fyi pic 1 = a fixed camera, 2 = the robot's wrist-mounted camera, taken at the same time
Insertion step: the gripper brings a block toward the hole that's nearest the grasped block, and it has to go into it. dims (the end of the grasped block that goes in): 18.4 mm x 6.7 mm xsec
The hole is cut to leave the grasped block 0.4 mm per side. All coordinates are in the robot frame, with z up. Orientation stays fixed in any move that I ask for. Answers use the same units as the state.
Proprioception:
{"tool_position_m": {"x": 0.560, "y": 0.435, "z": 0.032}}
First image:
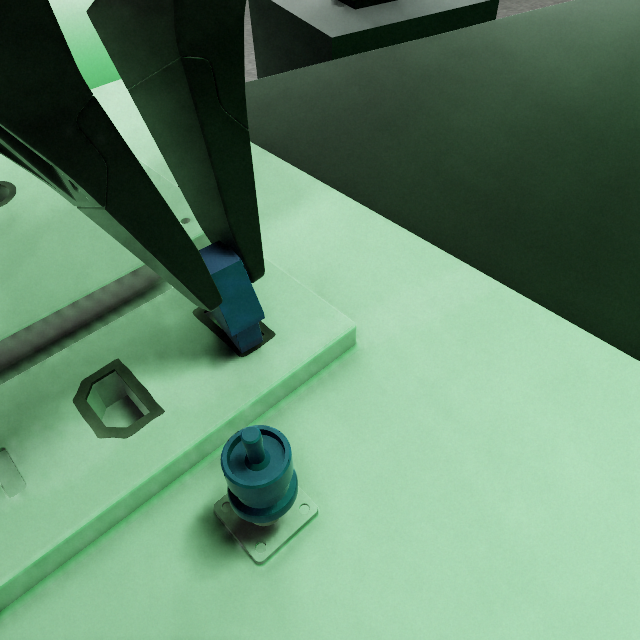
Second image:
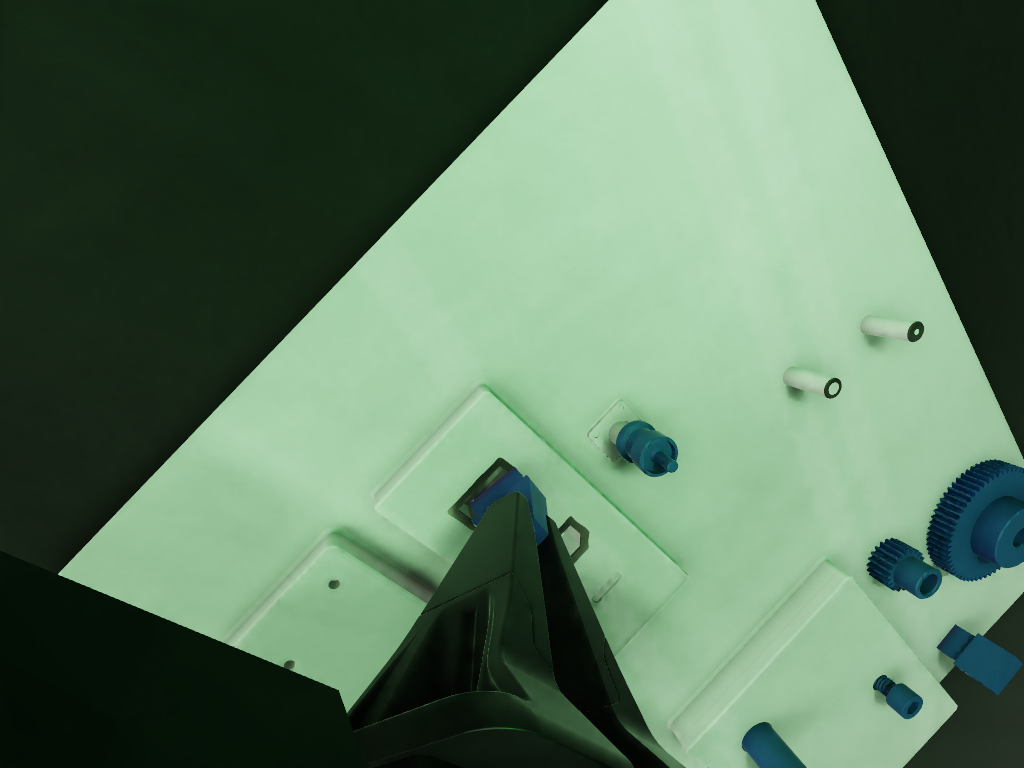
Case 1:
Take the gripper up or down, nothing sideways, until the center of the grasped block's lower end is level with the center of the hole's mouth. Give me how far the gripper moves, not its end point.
{"x": 0.000, "y": 0.000, "z": -0.002}
